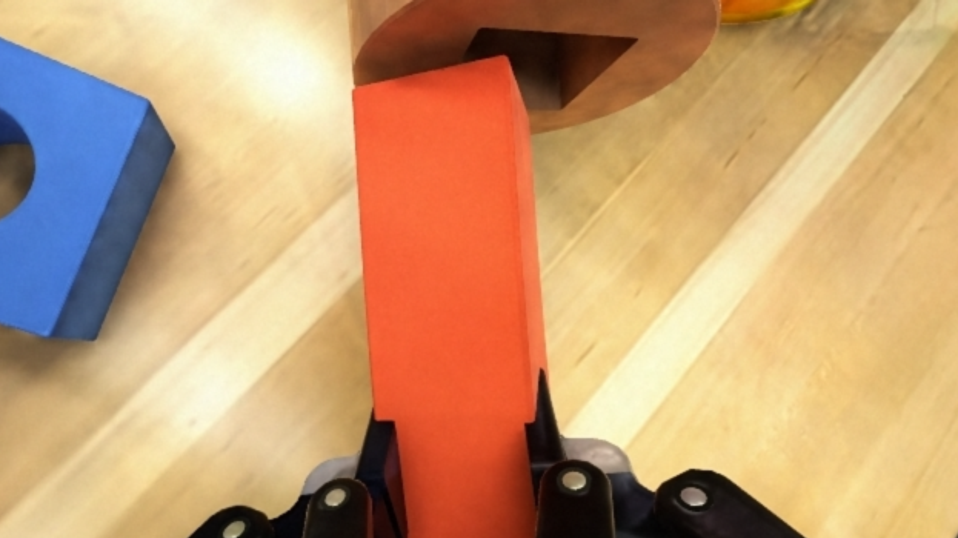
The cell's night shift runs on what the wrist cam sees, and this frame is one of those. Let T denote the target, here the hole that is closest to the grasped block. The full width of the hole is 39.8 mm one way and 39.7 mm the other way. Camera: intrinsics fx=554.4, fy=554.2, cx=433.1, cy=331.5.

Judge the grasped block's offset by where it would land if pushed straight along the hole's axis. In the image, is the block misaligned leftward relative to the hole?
Yes
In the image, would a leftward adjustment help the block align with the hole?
No
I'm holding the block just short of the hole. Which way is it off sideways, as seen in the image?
Left.
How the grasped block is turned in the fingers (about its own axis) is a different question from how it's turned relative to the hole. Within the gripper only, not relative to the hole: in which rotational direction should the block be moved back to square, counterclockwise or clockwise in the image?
Clockwise
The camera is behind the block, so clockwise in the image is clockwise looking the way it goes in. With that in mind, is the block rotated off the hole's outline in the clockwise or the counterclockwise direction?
It's rotated off in the counterclockwise direction.
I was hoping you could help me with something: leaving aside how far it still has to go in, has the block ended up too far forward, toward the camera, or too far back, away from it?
forward
